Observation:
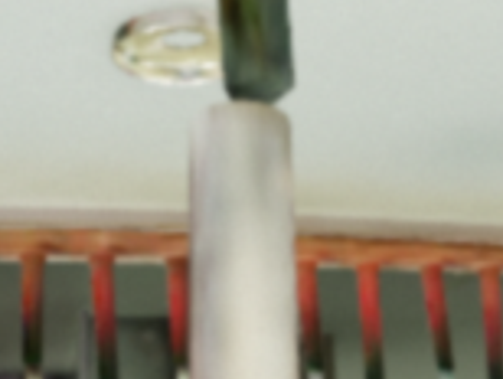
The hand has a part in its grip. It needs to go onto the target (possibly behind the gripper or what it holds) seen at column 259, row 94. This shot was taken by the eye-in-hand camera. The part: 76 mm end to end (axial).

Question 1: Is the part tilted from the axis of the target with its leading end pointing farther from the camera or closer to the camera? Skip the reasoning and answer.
farther
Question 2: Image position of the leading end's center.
(239, 125)
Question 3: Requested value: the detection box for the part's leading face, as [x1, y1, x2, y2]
[188, 100, 289, 147]
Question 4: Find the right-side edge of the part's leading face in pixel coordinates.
(290, 124)
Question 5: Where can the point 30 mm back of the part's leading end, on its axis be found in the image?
(243, 363)
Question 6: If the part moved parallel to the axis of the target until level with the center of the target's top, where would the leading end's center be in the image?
(238, 89)
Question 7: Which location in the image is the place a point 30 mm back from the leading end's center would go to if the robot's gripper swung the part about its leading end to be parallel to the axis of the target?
(246, 369)
